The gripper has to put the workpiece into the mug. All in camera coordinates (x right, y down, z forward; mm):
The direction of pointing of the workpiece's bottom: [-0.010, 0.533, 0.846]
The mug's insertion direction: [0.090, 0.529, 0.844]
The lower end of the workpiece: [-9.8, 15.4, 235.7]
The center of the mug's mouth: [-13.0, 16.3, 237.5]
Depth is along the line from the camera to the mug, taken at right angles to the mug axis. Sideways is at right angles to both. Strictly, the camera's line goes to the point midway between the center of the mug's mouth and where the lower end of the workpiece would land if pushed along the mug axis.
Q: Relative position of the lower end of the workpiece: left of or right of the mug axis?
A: Right
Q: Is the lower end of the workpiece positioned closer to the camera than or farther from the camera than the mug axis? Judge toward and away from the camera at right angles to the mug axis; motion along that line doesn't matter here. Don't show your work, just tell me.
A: Closer
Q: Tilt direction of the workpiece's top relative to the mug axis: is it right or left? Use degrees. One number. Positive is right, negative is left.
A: 5.6
